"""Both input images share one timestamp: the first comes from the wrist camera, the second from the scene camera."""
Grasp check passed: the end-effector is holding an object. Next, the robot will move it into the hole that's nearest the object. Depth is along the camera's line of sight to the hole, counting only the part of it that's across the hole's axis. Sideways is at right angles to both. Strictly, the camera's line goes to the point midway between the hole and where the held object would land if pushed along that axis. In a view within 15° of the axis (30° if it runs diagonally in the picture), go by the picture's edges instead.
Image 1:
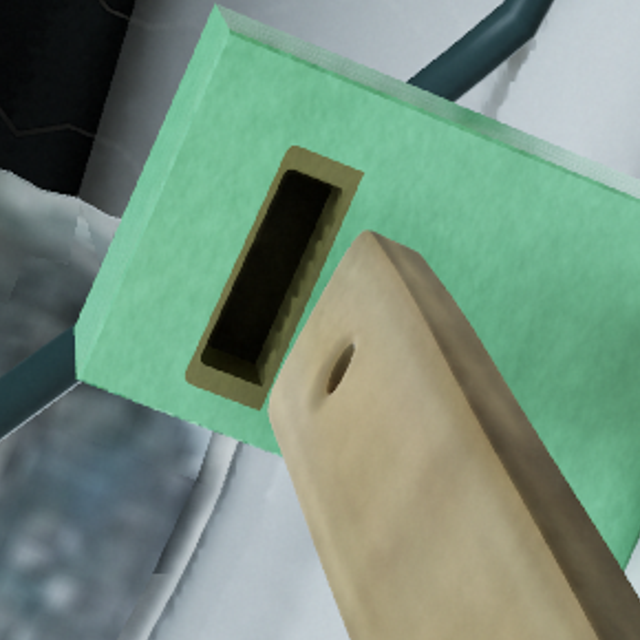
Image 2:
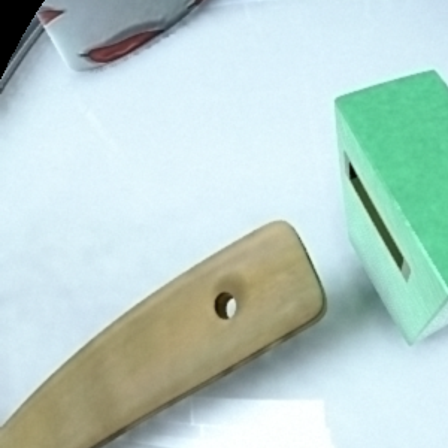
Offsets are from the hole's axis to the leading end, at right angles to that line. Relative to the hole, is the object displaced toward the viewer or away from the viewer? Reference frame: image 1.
Away from the viewer
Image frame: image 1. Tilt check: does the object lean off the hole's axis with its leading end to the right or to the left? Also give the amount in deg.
0°
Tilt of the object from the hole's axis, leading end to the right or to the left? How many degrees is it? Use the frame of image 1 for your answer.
0°
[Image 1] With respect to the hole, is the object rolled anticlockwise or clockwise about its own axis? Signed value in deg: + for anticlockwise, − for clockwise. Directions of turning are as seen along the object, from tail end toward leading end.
-4
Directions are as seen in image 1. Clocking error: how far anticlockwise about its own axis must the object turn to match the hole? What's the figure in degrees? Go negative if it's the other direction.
4
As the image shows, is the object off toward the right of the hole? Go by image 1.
Yes
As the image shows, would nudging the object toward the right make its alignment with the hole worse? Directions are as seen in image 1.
Yes
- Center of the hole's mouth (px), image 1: (273, 276)
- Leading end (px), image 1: (335, 321)
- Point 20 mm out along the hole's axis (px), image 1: (289, 319)
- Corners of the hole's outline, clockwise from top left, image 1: (284, 165), (348, 191), (262, 387), (198, 362)
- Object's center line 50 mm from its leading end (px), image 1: (409, 475)
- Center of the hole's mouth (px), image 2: (373, 214)
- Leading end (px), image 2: (311, 261)
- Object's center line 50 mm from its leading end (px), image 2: (144, 359)
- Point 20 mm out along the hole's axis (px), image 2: (291, 255)
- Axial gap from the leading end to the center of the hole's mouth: 16.8 mm
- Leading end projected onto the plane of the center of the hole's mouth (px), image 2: (375, 229)
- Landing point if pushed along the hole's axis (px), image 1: (318, 285)
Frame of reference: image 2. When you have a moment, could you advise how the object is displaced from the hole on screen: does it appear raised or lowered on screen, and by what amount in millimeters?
Lowered, 3.2 mm
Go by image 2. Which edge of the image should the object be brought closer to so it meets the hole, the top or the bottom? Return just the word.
top
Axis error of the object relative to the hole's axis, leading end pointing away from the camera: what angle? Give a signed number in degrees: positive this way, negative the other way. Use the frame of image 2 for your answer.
-2
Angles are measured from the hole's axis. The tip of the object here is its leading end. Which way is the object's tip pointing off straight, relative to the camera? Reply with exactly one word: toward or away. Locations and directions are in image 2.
toward
